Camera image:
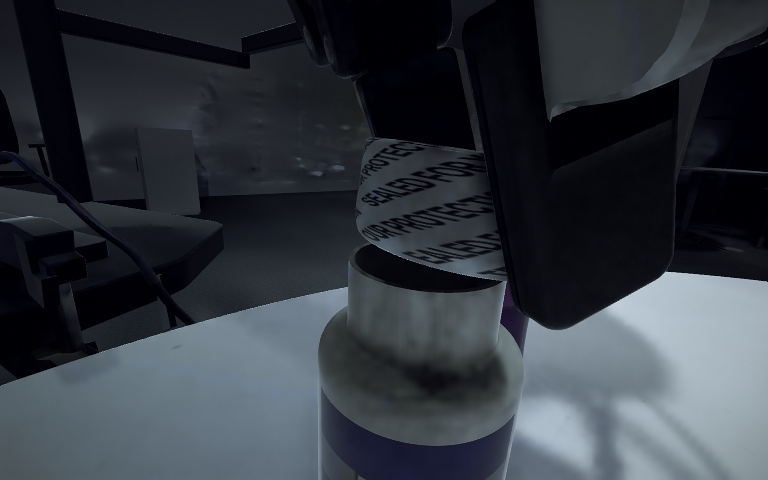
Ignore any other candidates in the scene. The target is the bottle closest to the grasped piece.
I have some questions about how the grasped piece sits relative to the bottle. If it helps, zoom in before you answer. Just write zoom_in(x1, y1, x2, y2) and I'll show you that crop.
zoom_in(230, 10, 700, 480)
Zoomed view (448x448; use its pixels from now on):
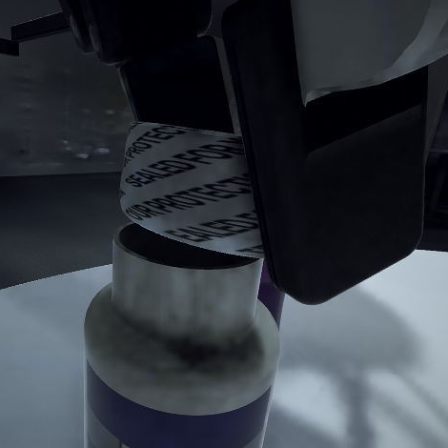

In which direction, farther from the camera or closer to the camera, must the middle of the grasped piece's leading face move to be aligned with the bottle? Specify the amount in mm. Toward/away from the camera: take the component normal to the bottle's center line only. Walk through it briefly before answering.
Leading end at [217, 220], bottle at [187, 237]
Gap along the axis ≈ 6.5 mm
Pushed straight on, it lands at [213, 251]
Its miss has a component of 10.6 px closer to the camera
Scale that way ≈ 1.59 px/mm
Offset = 10.6 / 1.59 = 6.7 mm
=> farther, 6.7 mm

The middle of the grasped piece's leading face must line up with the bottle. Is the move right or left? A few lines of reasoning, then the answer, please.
Leading end at [217, 220], bottle at [187, 237]
Gap along the axis ≈ 6.5 mm
Pushed straight on, it lands at [213, 251]
Its miss has a component of 27.7 px right
Scale that way ≈ 4.71 px/mm
Offset = 27.7 / 4.71 = 5.9 mm
=> left

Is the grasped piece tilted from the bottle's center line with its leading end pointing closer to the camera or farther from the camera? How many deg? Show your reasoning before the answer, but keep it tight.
Leading end at [217, 220]
10 mm back along its center line: [228, 170]
If it were straight, that would be at [222, 170]
The difference has a component of 0.3 px farther from the camera
At about 0.69 px/mm, that's 0.3 / 0.69 = 0.4 mm
Its top leans asin(0.4 / 10) = 2° that way, so its leading end points closer to the camera
=> closer, 2°

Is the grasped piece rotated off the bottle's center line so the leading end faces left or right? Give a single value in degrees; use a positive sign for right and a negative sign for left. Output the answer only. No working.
-6

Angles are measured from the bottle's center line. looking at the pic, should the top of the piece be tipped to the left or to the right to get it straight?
left
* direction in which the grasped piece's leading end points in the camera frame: [-0.15, 0.95, 0.26]
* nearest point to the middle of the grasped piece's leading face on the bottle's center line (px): [189, 210]
